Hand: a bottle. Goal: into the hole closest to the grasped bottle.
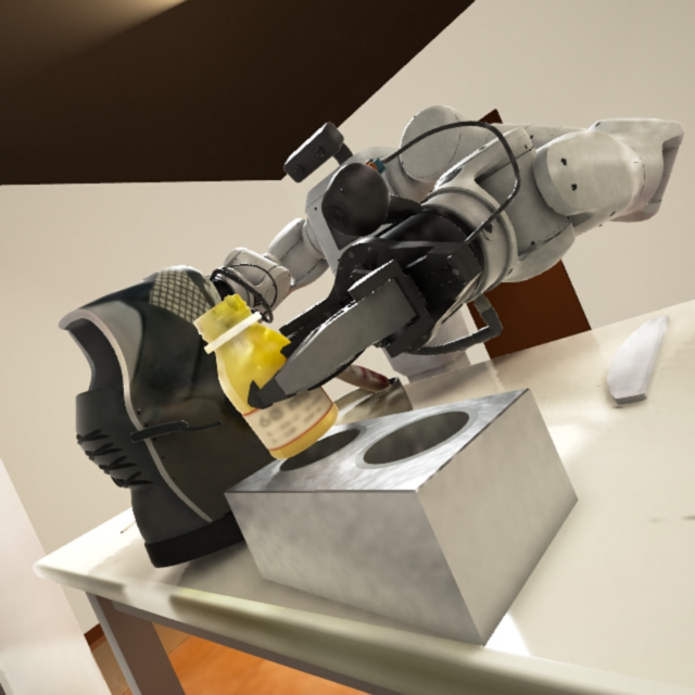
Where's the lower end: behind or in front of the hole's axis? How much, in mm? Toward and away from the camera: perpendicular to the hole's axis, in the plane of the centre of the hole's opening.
Unclear from this view: probably between 10.0 mm in front and 2.0 mm behind. A closer look or another angle would help.
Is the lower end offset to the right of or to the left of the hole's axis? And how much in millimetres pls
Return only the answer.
2.6 mm left
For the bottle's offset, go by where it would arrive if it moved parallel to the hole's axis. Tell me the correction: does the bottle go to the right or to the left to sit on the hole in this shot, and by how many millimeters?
To the right, 2.6 millimeters
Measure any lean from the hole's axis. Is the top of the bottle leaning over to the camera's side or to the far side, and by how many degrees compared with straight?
To the camera's side, 6 degrees.
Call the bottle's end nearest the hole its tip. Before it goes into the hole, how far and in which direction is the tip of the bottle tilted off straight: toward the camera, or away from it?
6° away from the camera
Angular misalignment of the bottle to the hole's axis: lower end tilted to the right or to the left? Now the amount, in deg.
11° right
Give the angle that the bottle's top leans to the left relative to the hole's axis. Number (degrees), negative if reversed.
11
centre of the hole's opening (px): [320, 449]
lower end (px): [308, 435]
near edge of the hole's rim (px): [324, 458]
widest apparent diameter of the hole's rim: 89 px
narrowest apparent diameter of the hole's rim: 18 px
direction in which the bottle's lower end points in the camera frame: [0.56, 0.81, 0.16]
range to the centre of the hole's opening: 24.1 cm
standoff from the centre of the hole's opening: 9.2 mm
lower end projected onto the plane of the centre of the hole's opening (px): [315, 451]
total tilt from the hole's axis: 13°
